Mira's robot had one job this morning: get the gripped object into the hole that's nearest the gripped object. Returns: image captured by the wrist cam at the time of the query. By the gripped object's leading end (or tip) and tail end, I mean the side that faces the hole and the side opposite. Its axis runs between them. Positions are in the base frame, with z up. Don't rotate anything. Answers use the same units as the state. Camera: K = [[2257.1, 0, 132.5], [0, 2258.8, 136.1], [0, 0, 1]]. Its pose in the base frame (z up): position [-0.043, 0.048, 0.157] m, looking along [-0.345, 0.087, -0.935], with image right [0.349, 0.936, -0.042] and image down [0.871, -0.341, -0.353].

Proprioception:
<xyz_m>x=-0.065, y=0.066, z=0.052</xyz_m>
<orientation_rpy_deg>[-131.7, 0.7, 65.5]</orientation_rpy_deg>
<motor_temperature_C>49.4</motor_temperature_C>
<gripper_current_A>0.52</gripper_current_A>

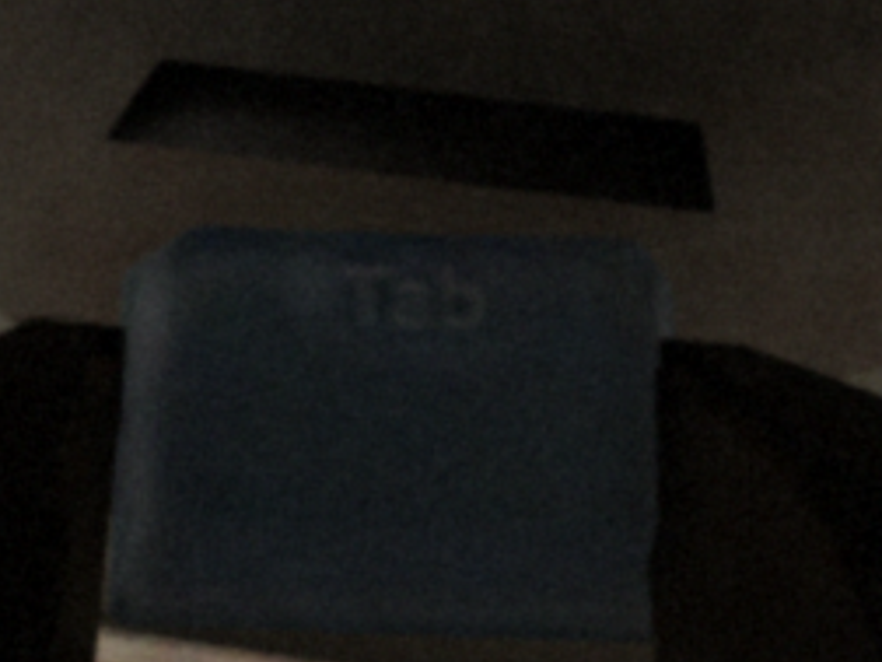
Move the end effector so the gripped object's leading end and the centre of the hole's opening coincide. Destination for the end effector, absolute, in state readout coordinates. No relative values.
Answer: x=-0.068, y=0.067, z=0.058
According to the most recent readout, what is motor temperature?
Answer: 49.4 C
